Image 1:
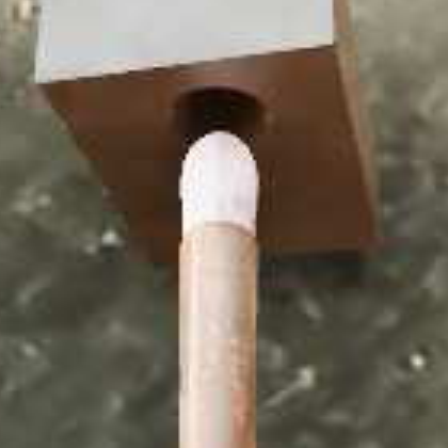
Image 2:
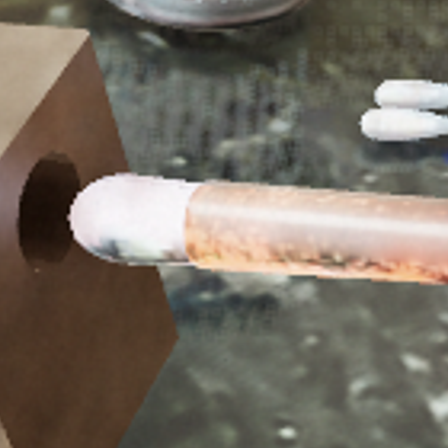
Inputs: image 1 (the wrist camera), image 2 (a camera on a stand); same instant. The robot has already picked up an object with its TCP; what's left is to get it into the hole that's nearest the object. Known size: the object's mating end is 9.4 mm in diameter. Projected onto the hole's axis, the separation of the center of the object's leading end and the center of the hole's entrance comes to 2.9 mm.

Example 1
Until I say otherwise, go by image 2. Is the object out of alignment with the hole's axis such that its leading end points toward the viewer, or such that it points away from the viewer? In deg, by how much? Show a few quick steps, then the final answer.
If it were straight, the object would be seen about 60° from end-on
It's seen about 59° from end-on
Its back end leans 60 - 59 = 1° toward the viewer, so its leading end points away from the viewer
So: away, 1 degree

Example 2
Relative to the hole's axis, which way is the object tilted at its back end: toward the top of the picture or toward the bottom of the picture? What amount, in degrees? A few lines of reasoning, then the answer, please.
Leading end at x=74, y=215
30 mm back along its center line: x=336, y=233
If it were straight, that would be at x=336, y=254
The difference has a component of 20.6 px toward the top of the picture
At about 10.28 px/mm, that's 20.6 / 10.28 = 2.0 mm
Its back end leans asin(2.0 / 30) = 4° that way, so its leading end points toward the bottom of the picture
So: up, 4 degrees
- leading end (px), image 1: x=220, y=138
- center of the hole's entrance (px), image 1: x=218, y=118
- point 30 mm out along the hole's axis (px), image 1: x=214, y=332
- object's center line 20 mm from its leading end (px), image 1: x=219, y=272
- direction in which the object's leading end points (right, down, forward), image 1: [-0.01, -0.86, 0.51]
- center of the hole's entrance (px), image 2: x=50, y=212
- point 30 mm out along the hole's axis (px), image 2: x=307, y=250
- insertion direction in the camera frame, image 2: [-0.84, -0.18, 0.51]
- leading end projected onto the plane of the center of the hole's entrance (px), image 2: x=52, y=212
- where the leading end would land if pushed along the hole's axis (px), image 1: x=220, y=119
